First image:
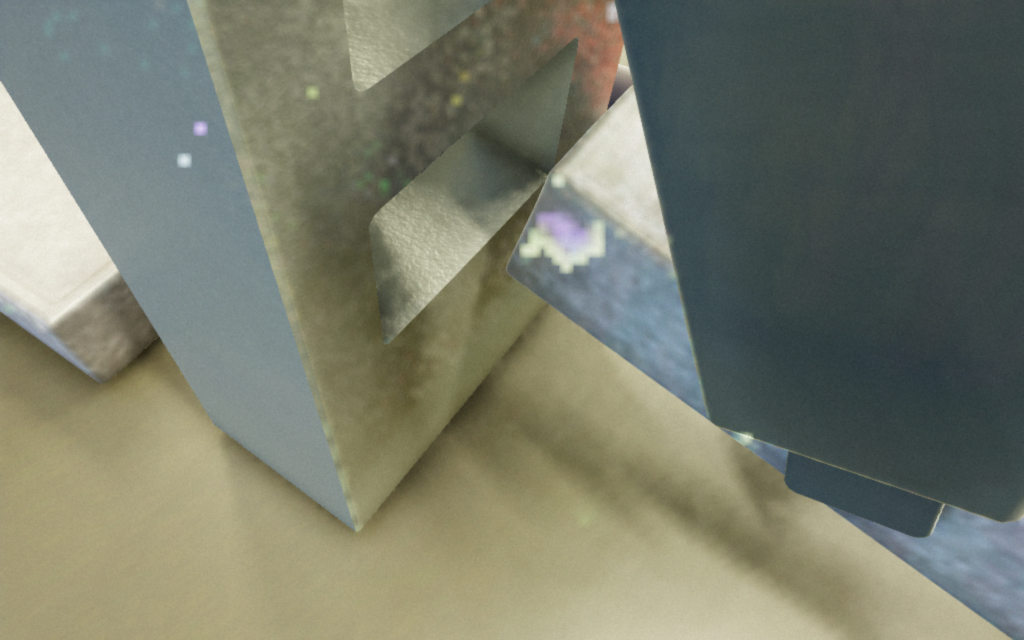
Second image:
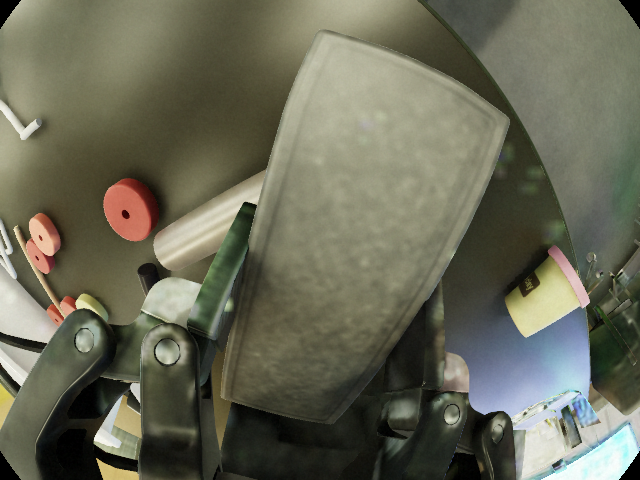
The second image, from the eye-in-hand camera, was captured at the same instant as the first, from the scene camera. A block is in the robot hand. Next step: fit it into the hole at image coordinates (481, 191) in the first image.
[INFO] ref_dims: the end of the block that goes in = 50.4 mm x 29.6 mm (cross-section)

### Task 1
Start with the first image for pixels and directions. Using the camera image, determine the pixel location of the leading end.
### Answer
(588, 152)
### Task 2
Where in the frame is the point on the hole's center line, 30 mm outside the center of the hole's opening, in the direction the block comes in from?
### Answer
(643, 282)
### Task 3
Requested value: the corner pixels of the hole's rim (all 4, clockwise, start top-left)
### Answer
(367, 219), (580, 31), (553, 173), (383, 350)
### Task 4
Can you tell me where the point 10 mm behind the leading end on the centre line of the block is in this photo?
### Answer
(631, 181)
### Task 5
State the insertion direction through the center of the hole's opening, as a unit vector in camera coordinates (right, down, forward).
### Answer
[-0.83, -0.51, 0.25]
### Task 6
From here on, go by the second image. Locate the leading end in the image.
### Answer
(280, 389)
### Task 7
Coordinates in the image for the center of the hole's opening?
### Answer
(334, 418)
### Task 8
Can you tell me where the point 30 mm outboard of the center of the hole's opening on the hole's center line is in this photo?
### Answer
(363, 396)
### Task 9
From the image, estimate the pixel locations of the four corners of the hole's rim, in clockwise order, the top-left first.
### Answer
(284, 381), (380, 396), (385, 450), (276, 441)
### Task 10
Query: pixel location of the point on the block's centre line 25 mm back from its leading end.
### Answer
(295, 356)
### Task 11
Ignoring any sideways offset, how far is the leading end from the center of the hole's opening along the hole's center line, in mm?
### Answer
5.4 mm
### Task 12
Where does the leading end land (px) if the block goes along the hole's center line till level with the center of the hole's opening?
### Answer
(278, 393)
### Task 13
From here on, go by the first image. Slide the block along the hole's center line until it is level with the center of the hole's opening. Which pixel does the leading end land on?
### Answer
(564, 139)
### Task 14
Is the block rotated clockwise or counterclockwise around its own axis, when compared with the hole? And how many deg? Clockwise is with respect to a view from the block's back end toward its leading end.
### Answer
2° clockwise
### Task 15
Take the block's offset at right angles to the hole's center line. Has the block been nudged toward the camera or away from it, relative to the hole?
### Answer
Away from it
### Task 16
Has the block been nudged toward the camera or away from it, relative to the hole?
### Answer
Away from it
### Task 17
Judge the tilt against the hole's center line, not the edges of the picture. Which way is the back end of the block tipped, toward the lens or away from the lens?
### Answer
Away from the lens
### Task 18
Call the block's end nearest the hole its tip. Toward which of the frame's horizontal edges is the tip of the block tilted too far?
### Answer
Toward the top edge
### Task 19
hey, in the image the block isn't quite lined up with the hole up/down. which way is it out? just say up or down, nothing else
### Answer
up
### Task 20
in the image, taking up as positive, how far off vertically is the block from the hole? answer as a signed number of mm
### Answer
+14.6 mm
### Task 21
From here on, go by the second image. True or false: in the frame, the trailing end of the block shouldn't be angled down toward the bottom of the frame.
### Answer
False
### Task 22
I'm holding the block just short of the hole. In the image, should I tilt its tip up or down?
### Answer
Up
